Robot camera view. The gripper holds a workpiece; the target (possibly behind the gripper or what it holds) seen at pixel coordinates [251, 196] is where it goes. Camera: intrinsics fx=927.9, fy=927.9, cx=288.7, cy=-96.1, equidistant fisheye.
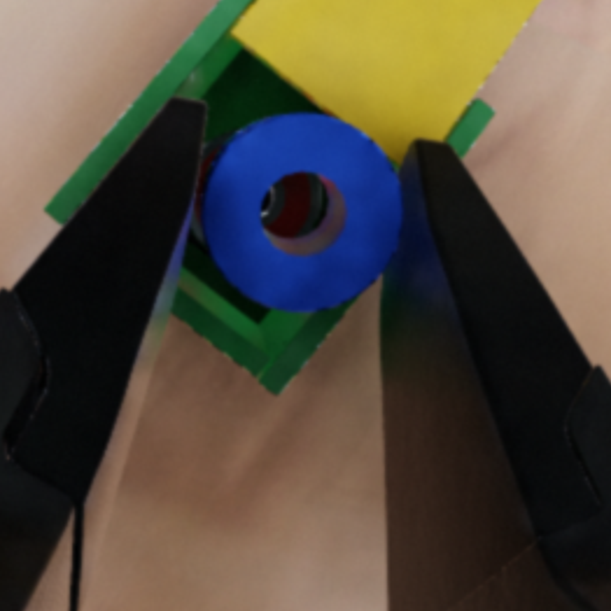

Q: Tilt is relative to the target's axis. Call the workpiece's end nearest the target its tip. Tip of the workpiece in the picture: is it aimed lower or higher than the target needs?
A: higher
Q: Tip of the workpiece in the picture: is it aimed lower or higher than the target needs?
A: higher
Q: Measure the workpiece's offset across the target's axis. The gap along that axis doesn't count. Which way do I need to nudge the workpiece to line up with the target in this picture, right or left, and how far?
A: Left, 3 mm
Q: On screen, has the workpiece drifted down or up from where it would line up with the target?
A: Down
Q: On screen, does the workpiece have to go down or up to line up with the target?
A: Up
